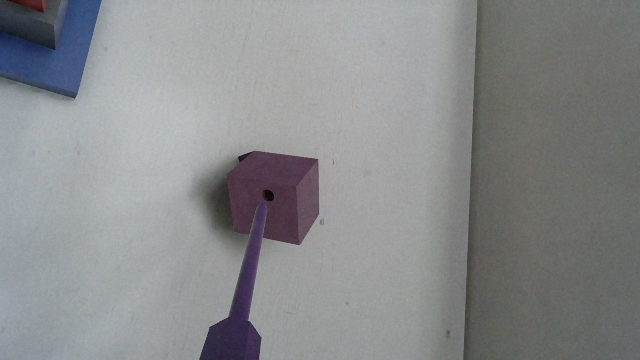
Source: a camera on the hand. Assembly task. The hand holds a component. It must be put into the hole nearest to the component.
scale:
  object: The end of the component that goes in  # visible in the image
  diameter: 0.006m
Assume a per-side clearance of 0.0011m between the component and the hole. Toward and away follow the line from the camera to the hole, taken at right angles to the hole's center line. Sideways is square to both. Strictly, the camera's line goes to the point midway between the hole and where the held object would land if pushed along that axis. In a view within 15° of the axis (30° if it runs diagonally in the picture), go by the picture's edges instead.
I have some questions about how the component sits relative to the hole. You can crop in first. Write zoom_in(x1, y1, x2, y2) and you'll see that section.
zoom_in(200, 160, 300, 260)
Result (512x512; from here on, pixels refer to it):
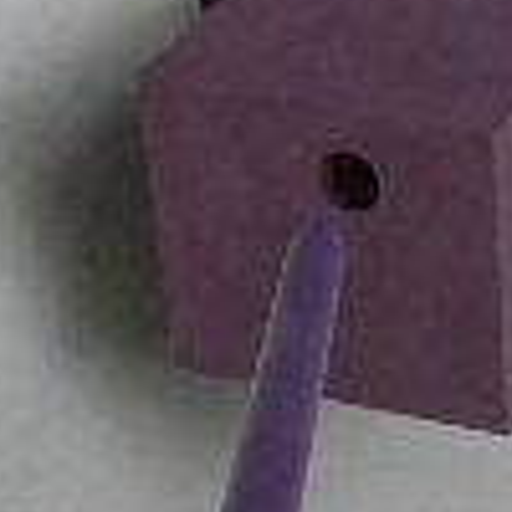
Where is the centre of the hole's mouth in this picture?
(347, 181)
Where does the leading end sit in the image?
(324, 215)
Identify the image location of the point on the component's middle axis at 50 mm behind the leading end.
(286, 391)
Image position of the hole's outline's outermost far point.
(329, 202)
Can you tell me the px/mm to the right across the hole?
8.6
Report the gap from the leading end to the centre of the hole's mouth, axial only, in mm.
12.4 mm
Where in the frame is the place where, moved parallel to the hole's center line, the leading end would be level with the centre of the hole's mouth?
(371, 162)
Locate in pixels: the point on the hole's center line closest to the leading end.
(300, 235)
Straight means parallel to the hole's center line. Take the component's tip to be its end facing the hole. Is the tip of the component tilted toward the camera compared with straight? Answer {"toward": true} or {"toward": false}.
{"toward": false}
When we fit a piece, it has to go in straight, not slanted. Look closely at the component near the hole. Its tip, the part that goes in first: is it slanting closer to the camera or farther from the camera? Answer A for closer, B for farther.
B
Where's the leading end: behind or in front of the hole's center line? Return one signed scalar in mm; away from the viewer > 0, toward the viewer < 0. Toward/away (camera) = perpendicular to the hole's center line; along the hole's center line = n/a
-4.5
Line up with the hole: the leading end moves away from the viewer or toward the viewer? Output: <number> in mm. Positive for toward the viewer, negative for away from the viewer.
-4.5
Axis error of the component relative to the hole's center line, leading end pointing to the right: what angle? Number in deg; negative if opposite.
-9
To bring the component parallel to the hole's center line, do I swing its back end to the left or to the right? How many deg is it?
Left, 9°
